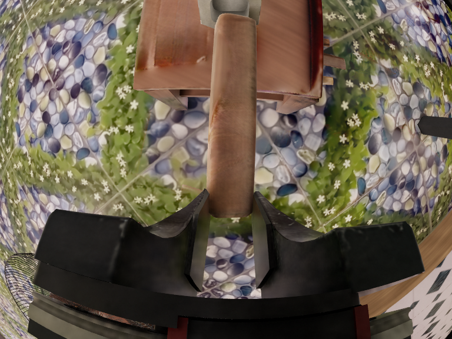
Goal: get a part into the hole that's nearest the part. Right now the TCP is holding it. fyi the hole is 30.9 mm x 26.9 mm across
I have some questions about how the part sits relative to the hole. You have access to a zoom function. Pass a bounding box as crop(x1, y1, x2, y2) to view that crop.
crop(110, 0, 320, 210)
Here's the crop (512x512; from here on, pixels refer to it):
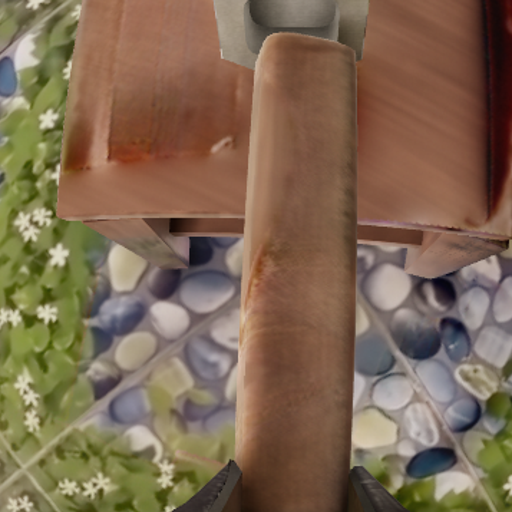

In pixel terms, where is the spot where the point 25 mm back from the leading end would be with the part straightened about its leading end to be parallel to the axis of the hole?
[304, 102]

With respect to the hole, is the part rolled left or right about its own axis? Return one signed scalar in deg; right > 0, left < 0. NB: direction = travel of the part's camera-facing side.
16

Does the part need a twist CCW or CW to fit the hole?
It needs a 16° twist CCW.

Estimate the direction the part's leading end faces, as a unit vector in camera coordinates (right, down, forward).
[0.03, -1.00, -0.01]

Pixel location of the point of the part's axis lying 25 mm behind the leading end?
[302, 114]

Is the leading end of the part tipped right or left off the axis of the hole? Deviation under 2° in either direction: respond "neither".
neither

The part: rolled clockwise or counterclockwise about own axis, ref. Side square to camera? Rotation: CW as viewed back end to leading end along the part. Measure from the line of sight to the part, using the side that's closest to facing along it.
Clockwise

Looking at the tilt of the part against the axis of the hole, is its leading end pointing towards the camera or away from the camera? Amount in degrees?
13° towards

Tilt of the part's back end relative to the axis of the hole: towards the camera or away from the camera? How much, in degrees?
13° away

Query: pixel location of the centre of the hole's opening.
[291, 26]

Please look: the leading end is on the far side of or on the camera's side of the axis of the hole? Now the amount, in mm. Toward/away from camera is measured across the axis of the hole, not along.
6.0 mm to the far side

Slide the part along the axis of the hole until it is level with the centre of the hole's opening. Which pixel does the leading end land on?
[304, 40]

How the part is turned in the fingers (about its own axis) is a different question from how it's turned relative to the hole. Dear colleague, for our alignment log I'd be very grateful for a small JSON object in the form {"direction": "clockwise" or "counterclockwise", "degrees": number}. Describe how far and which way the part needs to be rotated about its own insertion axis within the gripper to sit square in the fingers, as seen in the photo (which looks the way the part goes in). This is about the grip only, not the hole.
{"direction": "counterclockwise", "degrees": 15}

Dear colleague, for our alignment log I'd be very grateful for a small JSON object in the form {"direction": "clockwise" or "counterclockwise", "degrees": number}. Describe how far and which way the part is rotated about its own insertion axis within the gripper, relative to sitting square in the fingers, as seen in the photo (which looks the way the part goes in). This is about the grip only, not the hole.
{"direction": "clockwise", "degrees": 15}

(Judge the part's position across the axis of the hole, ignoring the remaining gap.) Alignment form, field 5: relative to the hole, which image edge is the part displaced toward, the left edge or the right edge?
Right edge
